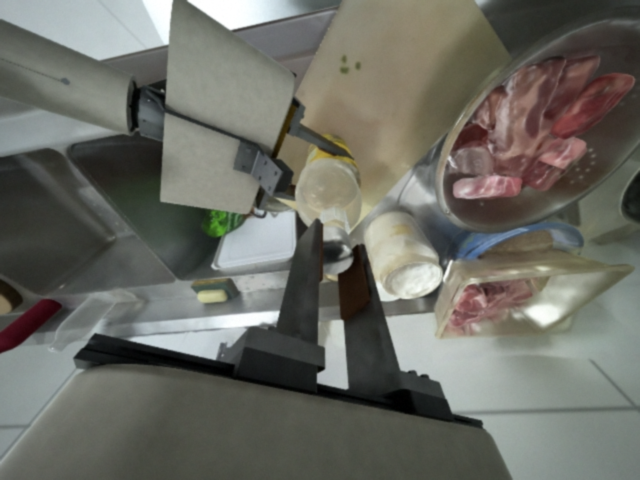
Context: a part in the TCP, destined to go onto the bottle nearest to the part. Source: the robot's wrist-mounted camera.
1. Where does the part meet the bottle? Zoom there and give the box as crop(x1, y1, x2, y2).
crop(280, 190, 380, 290)
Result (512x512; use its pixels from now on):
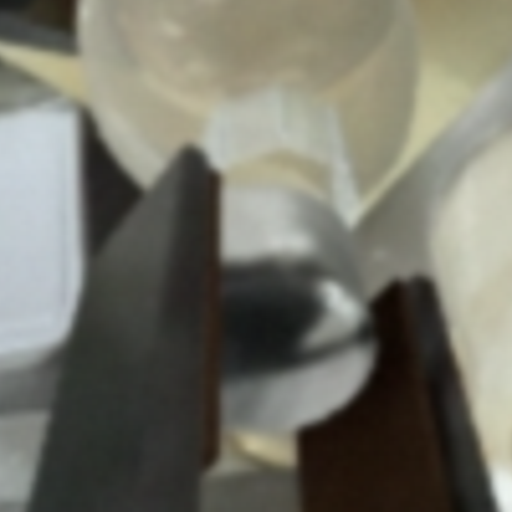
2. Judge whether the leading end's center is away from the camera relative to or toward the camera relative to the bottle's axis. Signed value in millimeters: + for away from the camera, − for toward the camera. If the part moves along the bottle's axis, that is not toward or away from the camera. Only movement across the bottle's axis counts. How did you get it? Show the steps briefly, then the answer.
Leading end at (254, 268), bottle at (278, 211)
Gap along the axis ≈ 6.4 mm
Pushed straight on, it lands at (253, 241)
Its miss has a component of 28.3 px away from the camera
Scale that way ≈ 5.41 px/mm
Offset = 28.3 / 5.41 = 5.2 mm
=> 5.2
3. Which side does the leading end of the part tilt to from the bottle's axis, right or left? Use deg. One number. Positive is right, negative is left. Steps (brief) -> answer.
Leading end at (254, 268)
20 mm back along its center line: (262, 365)
If it were straight, that would be at (259, 366)
The difference has a component of 2.7 px right
At about 7.74 px/mm, that's 2.7 / 7.74 = 0.3 mm
Its tail end leans asin(0.3 / 20) = 1° that way, so its leading end points left
=> -1
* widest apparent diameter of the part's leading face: 208 px
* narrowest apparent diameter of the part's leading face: 161 px
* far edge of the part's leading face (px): (260, 344)
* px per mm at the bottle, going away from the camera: 5.5
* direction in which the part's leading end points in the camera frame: [-0.01, -0.62, 0.79]
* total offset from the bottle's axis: 6.6 mm
